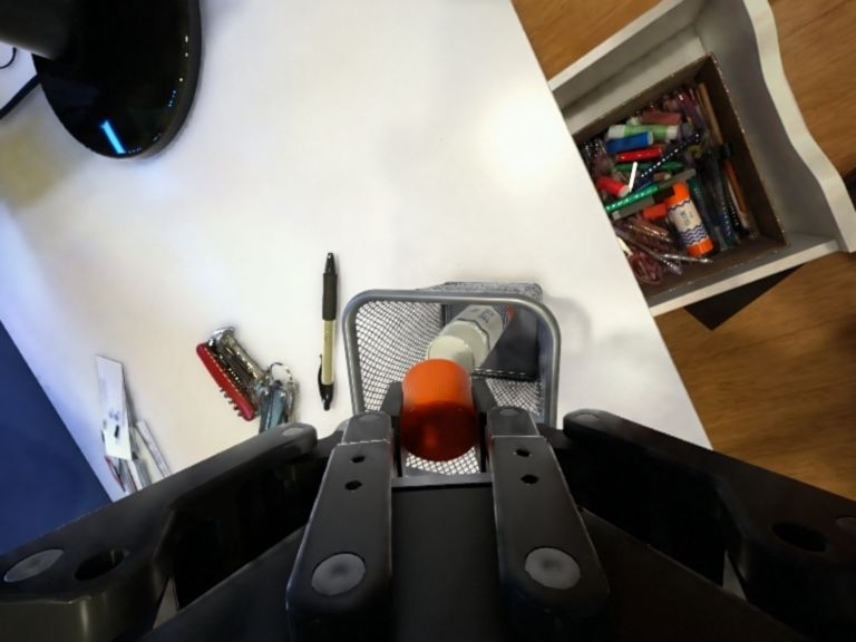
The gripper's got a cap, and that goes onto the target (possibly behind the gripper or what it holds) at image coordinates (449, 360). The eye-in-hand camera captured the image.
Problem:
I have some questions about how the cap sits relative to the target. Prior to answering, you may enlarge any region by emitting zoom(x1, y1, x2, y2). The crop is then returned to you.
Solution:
zoom(350, 310, 510, 470)
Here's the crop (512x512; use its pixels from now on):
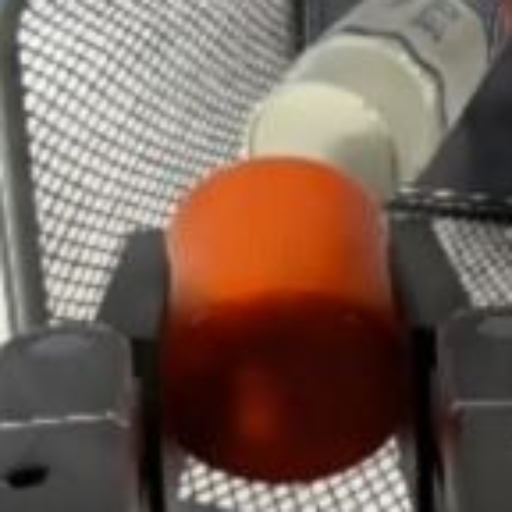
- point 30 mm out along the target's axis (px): (241, 250)

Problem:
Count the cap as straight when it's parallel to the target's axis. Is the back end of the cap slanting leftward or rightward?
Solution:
It slants rightward.

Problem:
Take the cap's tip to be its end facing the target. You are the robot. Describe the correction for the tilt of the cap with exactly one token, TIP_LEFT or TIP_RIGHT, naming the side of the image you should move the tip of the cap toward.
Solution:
TIP_RIGHT
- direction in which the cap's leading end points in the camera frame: [0.00, -0.44, 0.90]
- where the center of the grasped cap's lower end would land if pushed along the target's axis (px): (348, 160)
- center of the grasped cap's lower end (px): (277, 250)

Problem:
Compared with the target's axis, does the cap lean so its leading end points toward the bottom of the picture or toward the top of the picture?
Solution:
up

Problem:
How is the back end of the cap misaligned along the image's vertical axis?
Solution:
Tilted down
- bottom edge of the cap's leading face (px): (276, 338)
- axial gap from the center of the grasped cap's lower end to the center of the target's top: 29.6 mm
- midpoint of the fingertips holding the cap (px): (280, 297)
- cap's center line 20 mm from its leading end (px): (282, 366)
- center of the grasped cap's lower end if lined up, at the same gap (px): (242, 249)
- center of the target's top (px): (318, 160)
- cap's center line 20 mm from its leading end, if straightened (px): (212, 332)
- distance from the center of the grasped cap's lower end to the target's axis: 4.6 mm
